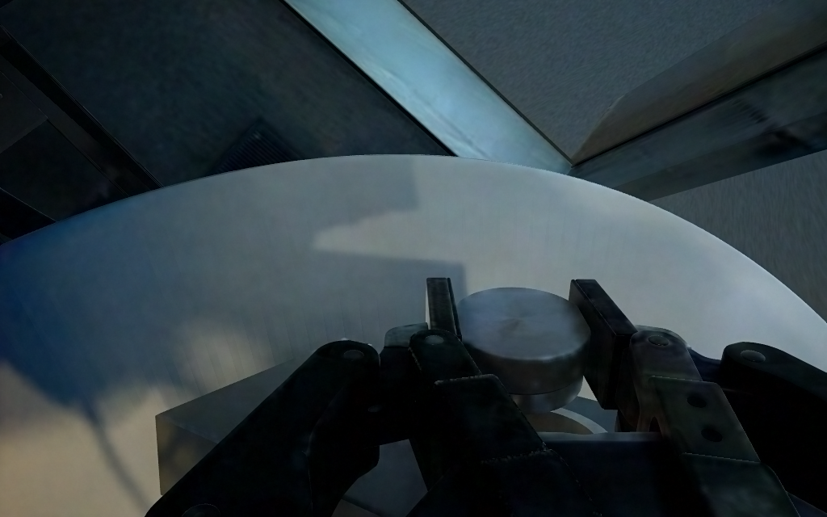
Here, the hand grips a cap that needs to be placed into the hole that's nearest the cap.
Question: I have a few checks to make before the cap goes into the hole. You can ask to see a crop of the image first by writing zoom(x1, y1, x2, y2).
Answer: zoom(330, 237, 610, 517)
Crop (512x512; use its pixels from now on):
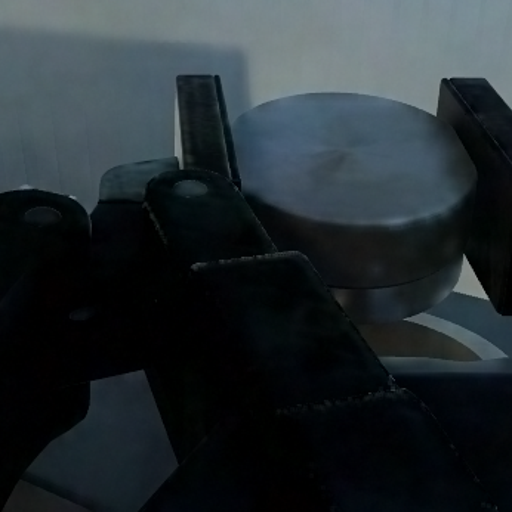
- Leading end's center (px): [339, 245]
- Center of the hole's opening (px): [367, 366]
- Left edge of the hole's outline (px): [245, 351]
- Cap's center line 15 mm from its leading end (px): [344, 165]
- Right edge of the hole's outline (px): [496, 382]
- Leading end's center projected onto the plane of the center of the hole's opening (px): [331, 372]
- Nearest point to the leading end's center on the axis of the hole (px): [376, 241]
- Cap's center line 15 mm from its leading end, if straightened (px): [344, 155]

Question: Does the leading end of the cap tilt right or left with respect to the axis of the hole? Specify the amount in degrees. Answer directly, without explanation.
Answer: 0°

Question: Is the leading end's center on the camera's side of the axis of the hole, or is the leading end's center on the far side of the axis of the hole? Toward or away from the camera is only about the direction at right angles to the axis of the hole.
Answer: Camera's side

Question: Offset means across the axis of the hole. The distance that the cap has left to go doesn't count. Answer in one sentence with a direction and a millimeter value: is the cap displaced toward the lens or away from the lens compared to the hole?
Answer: It is displaced 3.4 mm toward the lens.

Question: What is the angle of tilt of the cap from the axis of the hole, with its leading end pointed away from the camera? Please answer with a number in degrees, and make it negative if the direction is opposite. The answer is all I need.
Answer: +14

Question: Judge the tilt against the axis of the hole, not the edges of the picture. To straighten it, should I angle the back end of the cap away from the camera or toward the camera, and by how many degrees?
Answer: Away from the camera, 14 degrees
